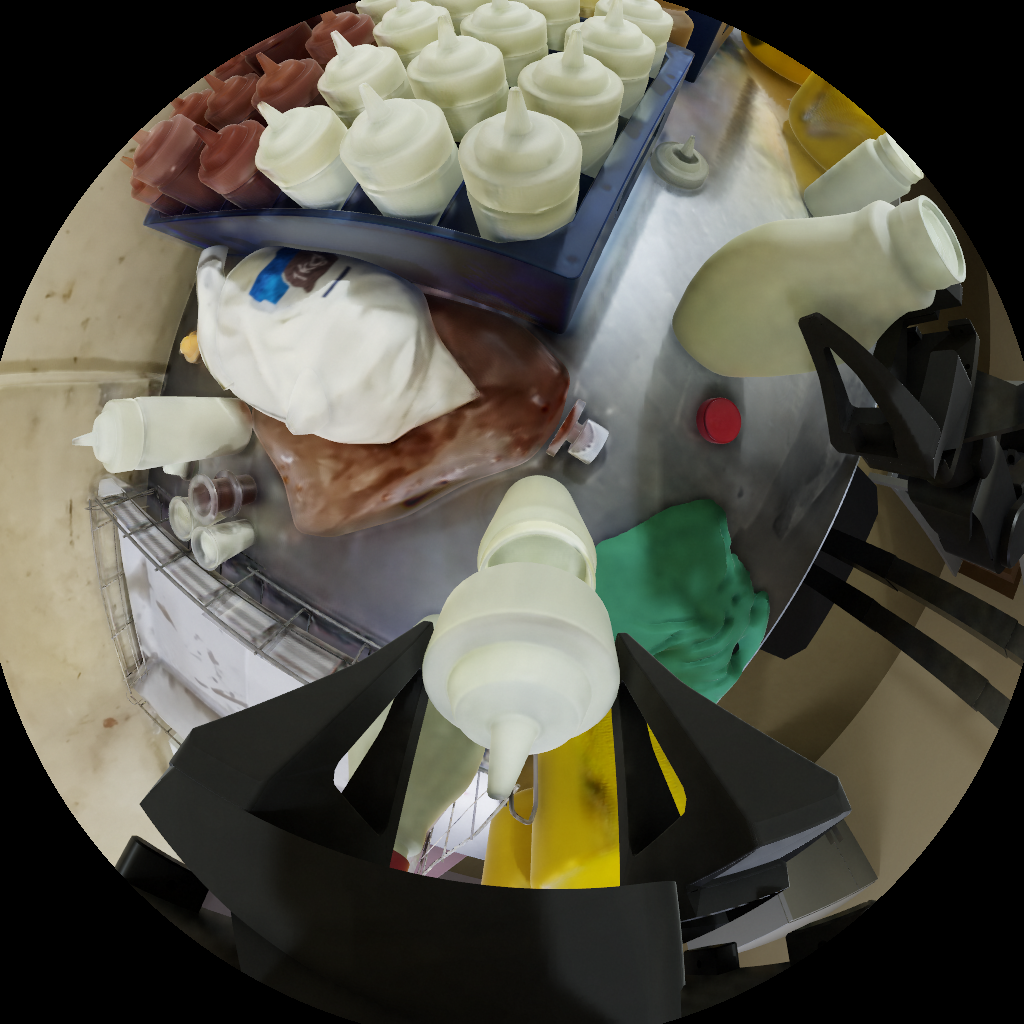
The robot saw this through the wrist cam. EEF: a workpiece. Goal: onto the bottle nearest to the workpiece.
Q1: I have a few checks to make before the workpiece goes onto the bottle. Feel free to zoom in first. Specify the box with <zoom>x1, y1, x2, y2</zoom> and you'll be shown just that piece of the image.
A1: <zoom>290, 430, 730, 870</zoom>
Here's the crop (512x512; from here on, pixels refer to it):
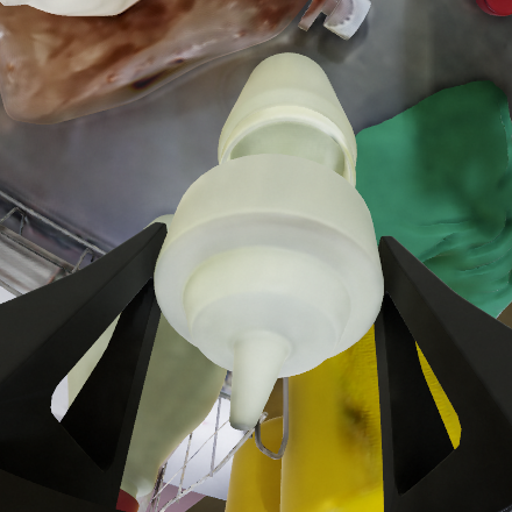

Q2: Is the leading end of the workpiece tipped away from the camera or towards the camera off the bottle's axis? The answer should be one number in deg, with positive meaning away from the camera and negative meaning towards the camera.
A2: -7

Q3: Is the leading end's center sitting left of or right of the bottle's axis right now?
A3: Left
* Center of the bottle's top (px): (286, 183)
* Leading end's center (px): (272, 241)
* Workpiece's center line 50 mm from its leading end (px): (256, 403)
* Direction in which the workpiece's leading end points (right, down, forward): [0.08, -0.33, 0.94]
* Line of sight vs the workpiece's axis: 39°
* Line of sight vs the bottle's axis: 24°
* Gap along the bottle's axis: 40 mm
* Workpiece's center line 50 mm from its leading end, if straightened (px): (260, 386)
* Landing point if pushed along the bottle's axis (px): (277, 182)
